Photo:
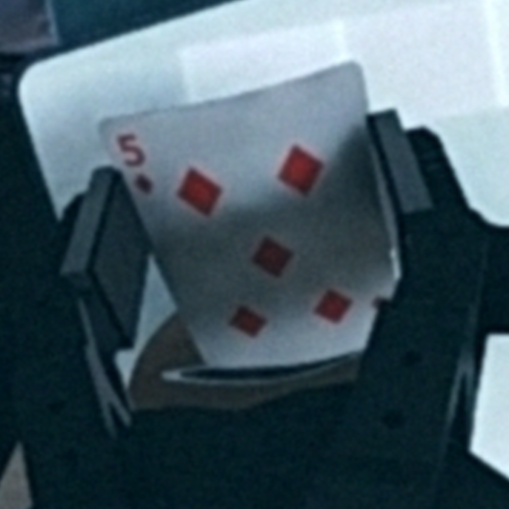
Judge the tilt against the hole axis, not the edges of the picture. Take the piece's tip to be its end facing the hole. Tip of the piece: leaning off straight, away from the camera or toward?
Away
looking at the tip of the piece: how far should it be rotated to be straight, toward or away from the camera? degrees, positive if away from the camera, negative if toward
-4°
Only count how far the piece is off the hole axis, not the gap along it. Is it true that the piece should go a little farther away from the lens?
Yes
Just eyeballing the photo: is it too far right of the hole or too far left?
It's too far right.
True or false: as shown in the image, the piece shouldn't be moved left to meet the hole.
False
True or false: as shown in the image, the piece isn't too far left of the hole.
True
